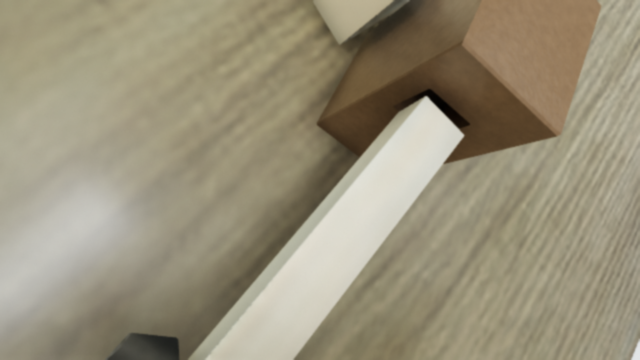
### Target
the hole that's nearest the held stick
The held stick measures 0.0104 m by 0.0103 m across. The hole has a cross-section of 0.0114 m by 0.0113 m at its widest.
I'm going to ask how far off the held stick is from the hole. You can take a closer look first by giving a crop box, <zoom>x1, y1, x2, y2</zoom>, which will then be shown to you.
<zoom>200, 30, 520, 350</zoom>
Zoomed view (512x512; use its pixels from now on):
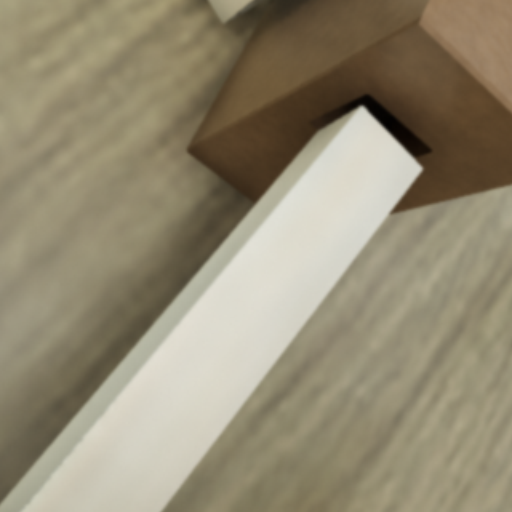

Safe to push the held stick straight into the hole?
Not yet. Swing the held stick's rear end 12° right, pivoting on its leading end. Roll it 7° clockwise, as seen from its rear end. Shift the held stick 0.6 mm left and 2.4 mm away from the camera. Then push it straight in.

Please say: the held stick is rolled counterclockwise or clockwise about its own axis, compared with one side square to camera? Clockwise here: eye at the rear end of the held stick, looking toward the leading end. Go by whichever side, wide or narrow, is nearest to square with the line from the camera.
clockwise
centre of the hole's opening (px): (369, 136)
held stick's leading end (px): (368, 148)
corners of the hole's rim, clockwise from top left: (308, 121), (368, 93), (434, 151), (369, 172)
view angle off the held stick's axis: 57°
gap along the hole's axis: 3.3 mm
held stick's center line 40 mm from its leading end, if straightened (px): (225, 464)
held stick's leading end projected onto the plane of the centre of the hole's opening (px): (378, 127)
